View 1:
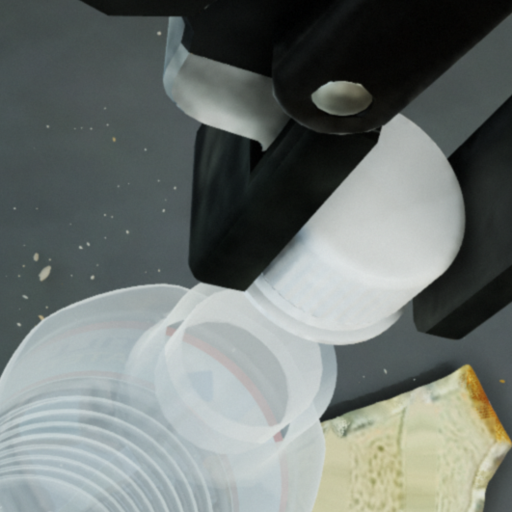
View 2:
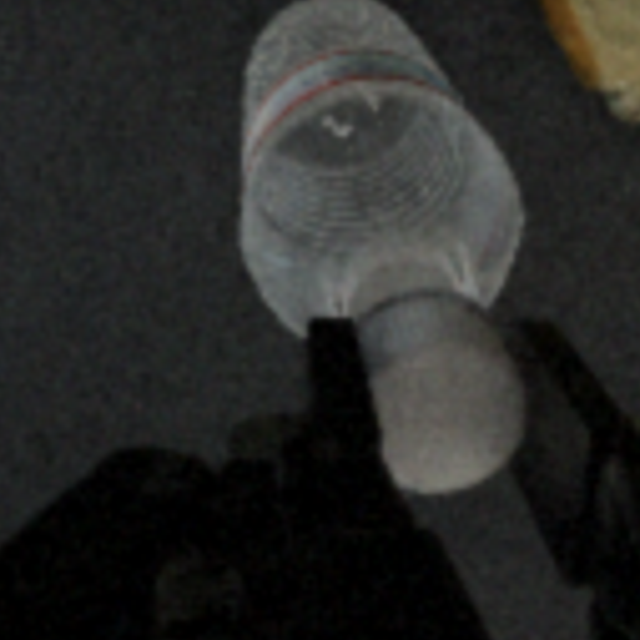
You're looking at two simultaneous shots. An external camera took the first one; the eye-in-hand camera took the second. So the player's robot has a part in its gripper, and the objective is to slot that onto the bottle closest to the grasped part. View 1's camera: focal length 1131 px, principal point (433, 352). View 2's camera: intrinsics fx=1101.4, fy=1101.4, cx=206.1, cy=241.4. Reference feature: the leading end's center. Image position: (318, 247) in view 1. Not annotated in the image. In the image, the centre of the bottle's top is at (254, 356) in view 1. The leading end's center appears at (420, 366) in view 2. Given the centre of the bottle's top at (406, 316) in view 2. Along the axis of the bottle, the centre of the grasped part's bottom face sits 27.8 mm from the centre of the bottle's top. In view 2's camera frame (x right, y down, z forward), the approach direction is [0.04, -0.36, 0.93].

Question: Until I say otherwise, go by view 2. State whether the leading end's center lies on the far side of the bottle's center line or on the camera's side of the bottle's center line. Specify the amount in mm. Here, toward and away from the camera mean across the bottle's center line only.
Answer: Camera's side, 4.7 mm
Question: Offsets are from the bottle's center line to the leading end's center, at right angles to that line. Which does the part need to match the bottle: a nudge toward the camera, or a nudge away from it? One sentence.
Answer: It needs a nudge away from the camera.
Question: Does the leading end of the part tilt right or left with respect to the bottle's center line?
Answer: Left
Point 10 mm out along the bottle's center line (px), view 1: (279, 331)
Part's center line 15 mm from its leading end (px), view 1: (372, 192)
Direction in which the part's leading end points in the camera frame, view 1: [-0.50, 0.36, 0.79]
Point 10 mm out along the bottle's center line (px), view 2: (414, 341)
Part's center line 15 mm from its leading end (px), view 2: (438, 414)
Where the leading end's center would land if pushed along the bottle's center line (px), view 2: (398, 294)
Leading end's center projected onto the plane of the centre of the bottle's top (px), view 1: (244, 327)
